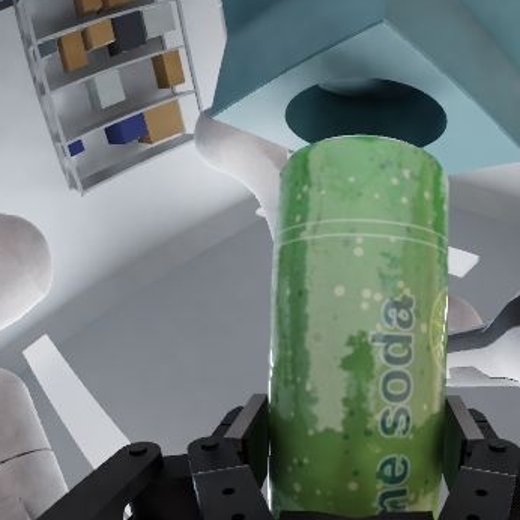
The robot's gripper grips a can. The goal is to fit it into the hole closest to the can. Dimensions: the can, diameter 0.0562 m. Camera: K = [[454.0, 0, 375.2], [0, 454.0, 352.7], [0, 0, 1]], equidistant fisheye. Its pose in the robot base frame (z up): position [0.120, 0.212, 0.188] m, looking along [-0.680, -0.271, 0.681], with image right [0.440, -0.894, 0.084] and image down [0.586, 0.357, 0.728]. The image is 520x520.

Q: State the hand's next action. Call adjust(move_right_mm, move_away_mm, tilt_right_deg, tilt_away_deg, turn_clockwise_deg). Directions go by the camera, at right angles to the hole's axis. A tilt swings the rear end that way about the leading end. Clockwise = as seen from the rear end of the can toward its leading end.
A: adjust(-0.3, 11.5, -1, 0, 0)
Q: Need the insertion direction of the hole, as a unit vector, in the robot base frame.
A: [-0.57, -0.40, -0.72]
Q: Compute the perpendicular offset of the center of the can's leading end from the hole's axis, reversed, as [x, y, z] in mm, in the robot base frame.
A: [-8.1, -2.3, 7.7]
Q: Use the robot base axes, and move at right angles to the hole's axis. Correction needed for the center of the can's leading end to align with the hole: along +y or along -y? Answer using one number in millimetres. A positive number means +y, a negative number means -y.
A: -2
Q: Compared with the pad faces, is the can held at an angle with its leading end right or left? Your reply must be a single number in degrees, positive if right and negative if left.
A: 1
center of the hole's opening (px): (365, 122)
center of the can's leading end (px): (364, 164)
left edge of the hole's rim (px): (285, 120)
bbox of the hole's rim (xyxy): [285, 77, 447, 155]
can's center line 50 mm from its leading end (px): (359, 311)
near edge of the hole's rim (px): (368, 77)
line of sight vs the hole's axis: 61°
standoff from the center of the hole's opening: 23 mm
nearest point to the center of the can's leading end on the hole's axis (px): (362, 177)
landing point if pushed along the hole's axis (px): (367, 107)
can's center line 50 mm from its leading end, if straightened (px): (356, 310)
